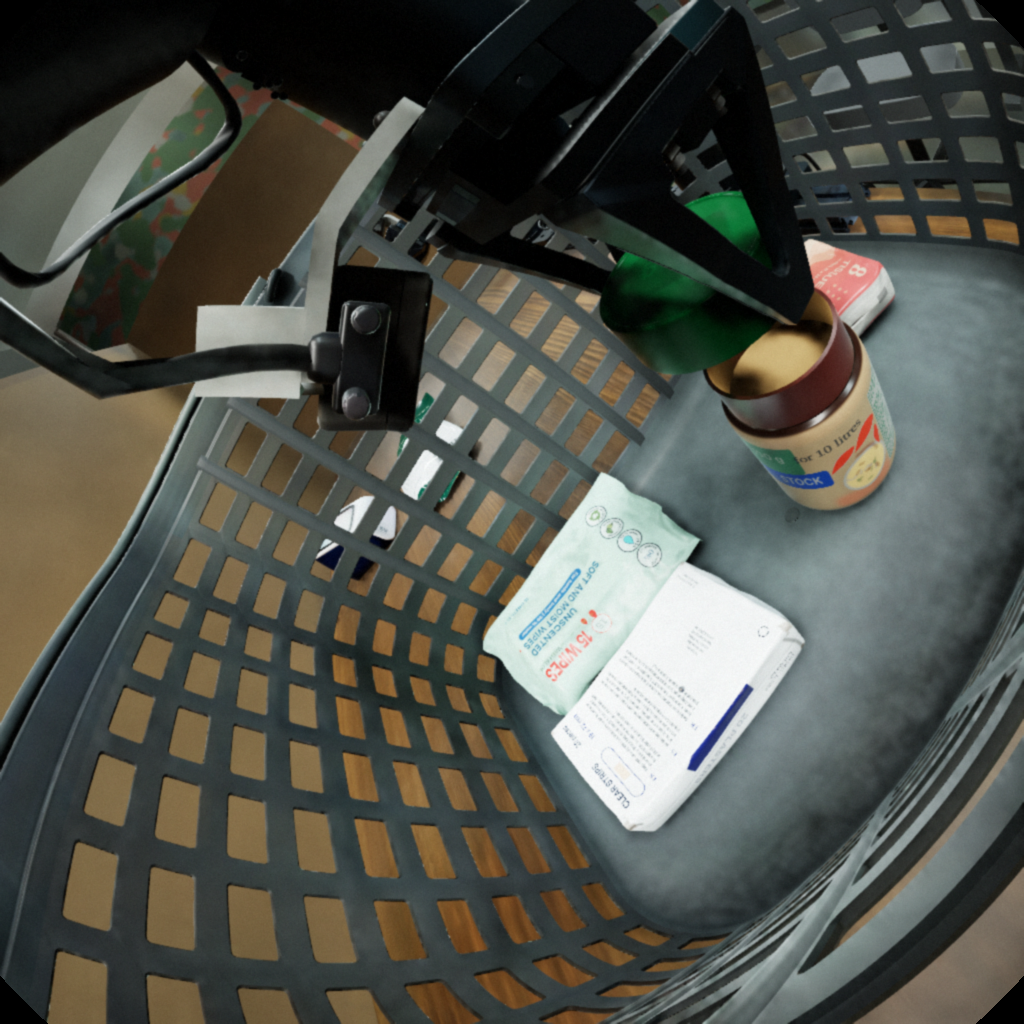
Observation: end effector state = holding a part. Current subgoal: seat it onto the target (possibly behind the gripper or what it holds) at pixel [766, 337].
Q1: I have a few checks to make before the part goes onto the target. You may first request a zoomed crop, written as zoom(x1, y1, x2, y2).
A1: zoom(610, 170, 940, 500)
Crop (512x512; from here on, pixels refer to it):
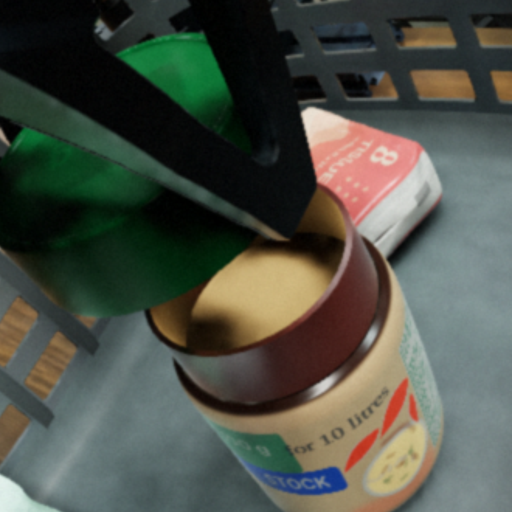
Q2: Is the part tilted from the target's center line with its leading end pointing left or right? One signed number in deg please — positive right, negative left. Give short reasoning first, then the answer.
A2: Leading end at x=156, y=197
10 mm back along its center line: x=131, y=166
If it were straight, that would be at x=130, y=166
The difference has a component of 0.4 px right
At about 4.5 px/mm, that's 0.4 / 4.5 = 0.1 mm
Its upper end leans asin(0.1 / 10) = 1° that way, so its leading end points left
=> -1
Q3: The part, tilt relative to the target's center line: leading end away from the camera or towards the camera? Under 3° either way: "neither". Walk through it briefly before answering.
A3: If it were straight, the part would be seen about 60° from end-on
It's seen about 59° from end-on
Its upper end leans 60 - 59 = 1° towards the camera, so its leading end points away from the camera
=> neither
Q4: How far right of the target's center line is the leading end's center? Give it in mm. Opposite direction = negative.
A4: -7.9
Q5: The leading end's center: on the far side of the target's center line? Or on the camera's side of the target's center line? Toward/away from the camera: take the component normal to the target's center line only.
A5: Camera's side
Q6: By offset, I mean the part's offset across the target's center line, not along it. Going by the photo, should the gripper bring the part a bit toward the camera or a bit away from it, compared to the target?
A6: A bit away from the camera, 3.4 mm.
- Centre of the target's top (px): x=242, y=259
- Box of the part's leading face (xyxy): [38, 98, 293, 317]
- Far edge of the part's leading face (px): x=115, y=142
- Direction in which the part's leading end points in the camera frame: [0.74, 0.44, 0.51]
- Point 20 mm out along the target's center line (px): x=201, y=201
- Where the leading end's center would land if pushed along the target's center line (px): x=222, y=284
